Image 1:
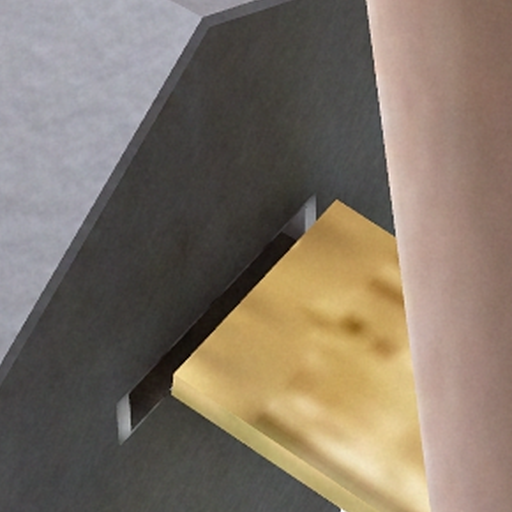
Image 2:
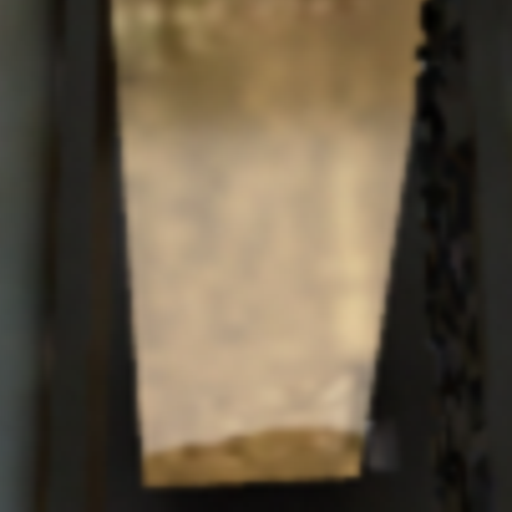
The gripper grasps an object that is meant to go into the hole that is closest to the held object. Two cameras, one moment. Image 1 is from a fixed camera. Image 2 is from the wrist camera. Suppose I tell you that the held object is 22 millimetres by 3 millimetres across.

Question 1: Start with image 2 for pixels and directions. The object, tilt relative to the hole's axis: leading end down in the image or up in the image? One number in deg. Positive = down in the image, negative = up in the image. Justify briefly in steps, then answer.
Leading end at [251, 467]
50 mm back along its center line: [260, 242]
If it were straight, that would be at [259, 315]
The difference has a component of 74.5 px up in the image
At about 11.73 px/mm, that's 74.5 / 11.73 = 6.4 mm
Its tail end leans asin(6.4 / 50) = 7° that way, so its leading end points down in the image
=> 7
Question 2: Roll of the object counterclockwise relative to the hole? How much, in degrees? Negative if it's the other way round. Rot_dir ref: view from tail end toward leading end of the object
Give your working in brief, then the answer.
Across its leading end, its midline runs from [144, 472] to [356, 462]
Matched to the hole, that would run from [144, 471] to [356, 463]
So it's rolled about 1° counterclockwise
=> 1
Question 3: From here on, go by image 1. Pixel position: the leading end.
[255, 295]
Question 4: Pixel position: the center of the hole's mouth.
[219, 317]
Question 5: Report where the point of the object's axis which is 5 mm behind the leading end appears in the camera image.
[305, 328]
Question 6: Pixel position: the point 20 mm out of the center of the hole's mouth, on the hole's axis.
[423, 431]
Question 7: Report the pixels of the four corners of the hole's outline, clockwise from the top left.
[304, 206], [305, 244], [131, 431], [128, 393]
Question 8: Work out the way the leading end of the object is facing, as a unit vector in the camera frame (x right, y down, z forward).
[-0.79, -0.53, 0.29]
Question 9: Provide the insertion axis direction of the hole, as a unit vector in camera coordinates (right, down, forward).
[-0.80, -0.46, 0.39]
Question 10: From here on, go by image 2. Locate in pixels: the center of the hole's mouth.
[268, 448]
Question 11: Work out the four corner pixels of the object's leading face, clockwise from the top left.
[144, 458], [355, 448], [357, 476], [144, 487]
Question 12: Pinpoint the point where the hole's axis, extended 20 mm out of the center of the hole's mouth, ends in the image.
[273, 395]
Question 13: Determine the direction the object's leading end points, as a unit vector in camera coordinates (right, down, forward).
[-0.04, 0.64, 0.76]
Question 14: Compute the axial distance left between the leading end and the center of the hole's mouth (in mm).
2.2 mm
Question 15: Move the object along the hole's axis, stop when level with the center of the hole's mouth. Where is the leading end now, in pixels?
[250, 472]
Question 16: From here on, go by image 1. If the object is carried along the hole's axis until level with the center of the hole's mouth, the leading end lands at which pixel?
[232, 283]
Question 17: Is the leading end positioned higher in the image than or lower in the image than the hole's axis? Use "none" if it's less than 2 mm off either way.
Higher
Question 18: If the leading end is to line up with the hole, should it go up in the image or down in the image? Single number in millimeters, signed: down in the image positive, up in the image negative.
2.9
